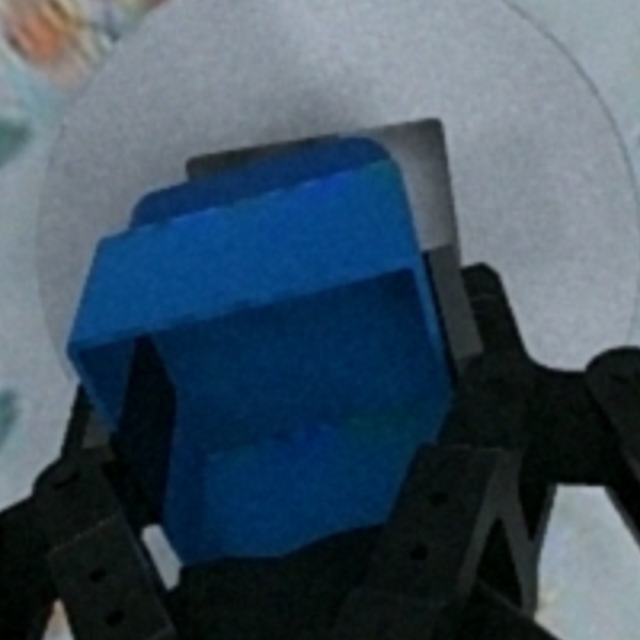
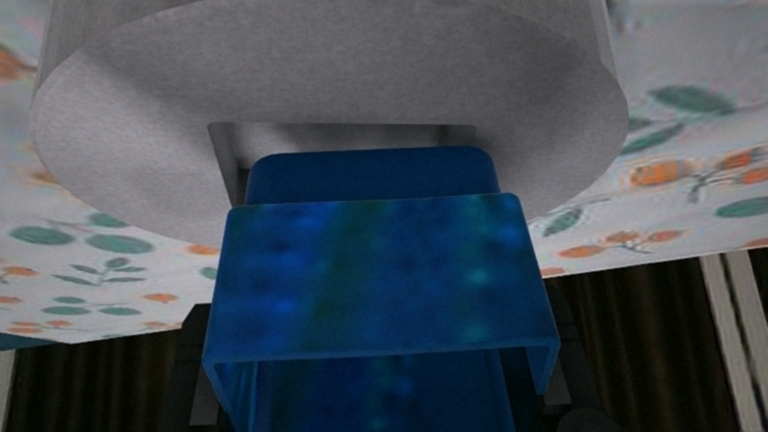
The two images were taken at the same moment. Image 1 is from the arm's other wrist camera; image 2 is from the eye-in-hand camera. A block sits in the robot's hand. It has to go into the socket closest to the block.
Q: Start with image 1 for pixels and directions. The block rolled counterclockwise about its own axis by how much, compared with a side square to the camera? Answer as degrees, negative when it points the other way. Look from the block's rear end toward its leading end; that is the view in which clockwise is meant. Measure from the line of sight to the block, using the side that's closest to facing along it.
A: 16
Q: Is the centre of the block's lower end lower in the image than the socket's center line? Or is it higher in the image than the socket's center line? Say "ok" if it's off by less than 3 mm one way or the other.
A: ok
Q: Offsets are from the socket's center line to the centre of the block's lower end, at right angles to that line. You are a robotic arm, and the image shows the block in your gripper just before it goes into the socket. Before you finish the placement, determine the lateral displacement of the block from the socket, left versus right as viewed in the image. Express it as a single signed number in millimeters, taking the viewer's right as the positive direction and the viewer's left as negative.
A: -9 mm
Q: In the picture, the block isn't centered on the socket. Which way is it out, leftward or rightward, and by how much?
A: Leftward, 9 mm
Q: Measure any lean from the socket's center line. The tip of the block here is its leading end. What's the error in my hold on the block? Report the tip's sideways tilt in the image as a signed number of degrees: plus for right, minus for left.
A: -6°
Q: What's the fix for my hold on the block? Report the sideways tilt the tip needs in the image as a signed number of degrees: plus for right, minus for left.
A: 6°
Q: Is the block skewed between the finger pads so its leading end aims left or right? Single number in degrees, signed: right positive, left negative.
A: 0
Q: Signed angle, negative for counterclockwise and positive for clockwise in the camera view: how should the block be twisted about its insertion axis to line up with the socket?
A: 6°
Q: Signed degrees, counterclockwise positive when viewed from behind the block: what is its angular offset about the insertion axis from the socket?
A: +6
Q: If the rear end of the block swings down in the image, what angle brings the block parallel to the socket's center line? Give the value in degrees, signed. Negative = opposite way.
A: -22
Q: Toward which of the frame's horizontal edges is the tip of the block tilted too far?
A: Toward the top edge
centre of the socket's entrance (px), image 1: [331, 265]
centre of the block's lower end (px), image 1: [288, 276]
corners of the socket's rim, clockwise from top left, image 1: [183, 158], [441, 115], [477, 371], [229, 404]
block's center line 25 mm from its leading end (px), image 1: [290, 342]
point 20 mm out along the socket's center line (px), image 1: [326, 281]
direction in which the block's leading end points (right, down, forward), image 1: [-0.02, -0.53, 0.85]
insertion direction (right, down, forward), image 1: [0.09, -0.18, 0.98]
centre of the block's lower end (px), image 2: [374, 233]
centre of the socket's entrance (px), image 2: [340, 179]
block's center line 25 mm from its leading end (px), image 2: [378, 312]
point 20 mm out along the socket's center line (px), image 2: [342, 251]
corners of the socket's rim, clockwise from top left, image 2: [204, 121], [481, 125], [431, 219], [236, 220]
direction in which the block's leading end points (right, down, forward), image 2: [-0.05, -0.73, 0.68]
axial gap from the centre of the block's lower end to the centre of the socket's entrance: 0.015 m
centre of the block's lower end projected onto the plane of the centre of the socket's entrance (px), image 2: [372, 182]
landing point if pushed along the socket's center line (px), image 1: [294, 264]
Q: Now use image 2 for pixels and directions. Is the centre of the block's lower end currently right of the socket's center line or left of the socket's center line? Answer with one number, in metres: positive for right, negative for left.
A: 0.008
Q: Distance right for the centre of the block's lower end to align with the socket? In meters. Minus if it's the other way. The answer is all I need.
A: -0.008
